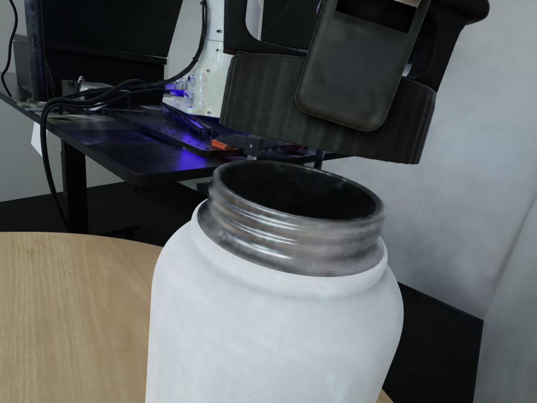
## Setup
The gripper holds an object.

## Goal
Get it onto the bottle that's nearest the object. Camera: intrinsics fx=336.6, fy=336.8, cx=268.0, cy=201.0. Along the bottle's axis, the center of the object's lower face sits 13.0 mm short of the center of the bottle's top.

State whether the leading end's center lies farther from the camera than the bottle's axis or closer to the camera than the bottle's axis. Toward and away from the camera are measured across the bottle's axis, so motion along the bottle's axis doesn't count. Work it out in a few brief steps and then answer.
Leading end at [316, 142], bottle at [299, 183]
Gap along the axis ≈ 13.0 mm
Pushed straight on, it lands at [308, 176]
Its miss has a component of 8.6 px farther from the camera
Scale that way ≈ 0.78 px/mm
Offset = 8.6 / 0.78 = 11.0 mm
Final answer: farther

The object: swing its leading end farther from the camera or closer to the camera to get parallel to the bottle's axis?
farther

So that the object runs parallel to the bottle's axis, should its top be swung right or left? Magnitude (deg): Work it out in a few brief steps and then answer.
Leading end at [316, 142]
10 mm back along its center line: [322, 113]
If it were straight, that would be at [322, 113]
The difference has a component of 0.1 px right
At about 2.92 px/mm, that's 0.1 / 2.92 = 0.0 mm
Its top leans asin(0.0 / 10) = 0° that way
Final answer: 0°

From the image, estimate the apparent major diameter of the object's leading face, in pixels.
204 px

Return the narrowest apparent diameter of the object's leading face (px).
12 px

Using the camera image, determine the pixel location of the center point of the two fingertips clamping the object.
[316, 138]

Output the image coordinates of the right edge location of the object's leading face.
[414, 161]

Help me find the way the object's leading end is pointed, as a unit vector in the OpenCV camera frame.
[-0.18, 0.95, 0.25]

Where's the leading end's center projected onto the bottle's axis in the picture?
[307, 145]
